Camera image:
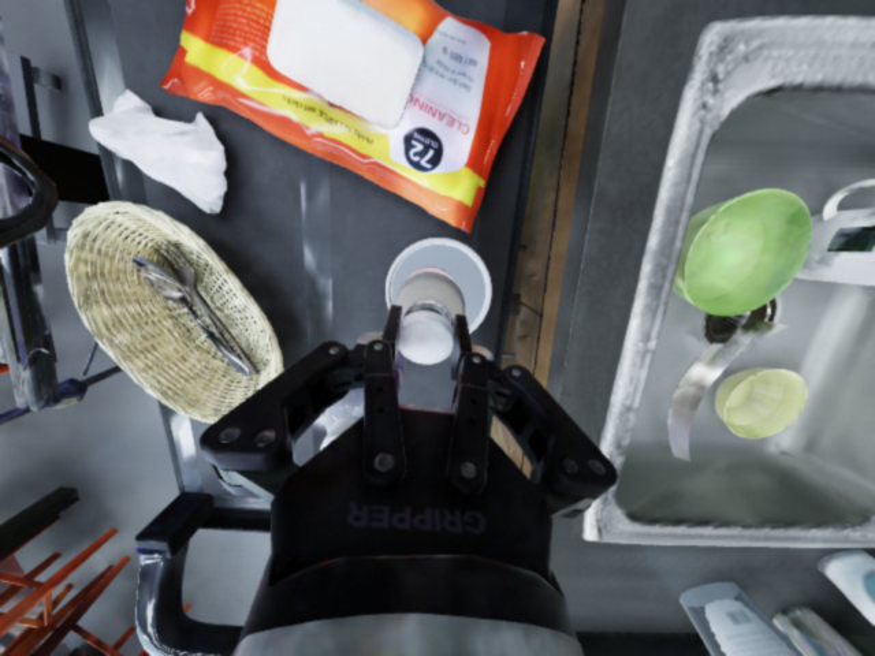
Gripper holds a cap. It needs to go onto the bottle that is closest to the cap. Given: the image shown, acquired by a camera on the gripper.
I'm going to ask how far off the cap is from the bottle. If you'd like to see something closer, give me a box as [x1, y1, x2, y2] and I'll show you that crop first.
[360, 250, 500, 390]
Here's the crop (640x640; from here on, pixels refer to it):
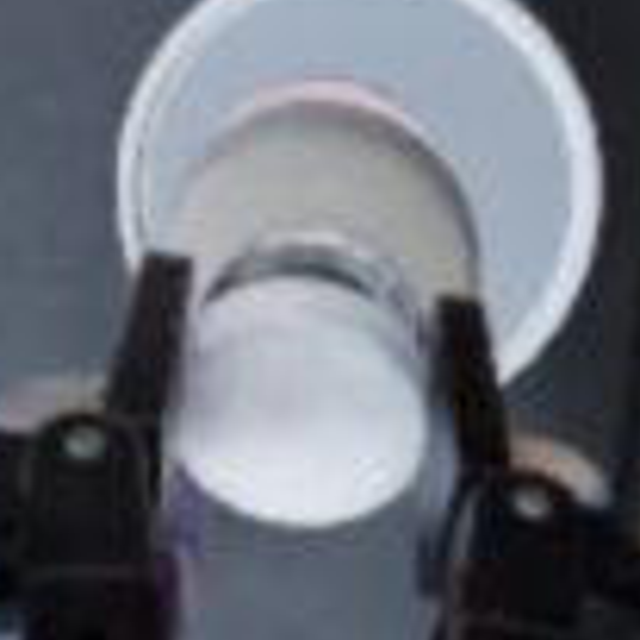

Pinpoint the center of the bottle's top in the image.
(308, 357)

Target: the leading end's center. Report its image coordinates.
(301, 385)

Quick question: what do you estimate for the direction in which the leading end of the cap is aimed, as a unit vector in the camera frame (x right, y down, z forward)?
[0.05, -0.64, 0.77]

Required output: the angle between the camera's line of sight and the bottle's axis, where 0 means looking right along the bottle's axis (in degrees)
16

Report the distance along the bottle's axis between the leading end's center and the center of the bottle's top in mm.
Can't tell exactly at this size: probably 2 to 21 mm. A closer look would help.

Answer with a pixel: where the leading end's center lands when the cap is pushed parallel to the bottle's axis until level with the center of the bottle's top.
(305, 355)

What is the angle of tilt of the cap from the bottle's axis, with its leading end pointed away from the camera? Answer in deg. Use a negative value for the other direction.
-23

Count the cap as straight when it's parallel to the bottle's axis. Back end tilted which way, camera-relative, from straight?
Away from the camera.
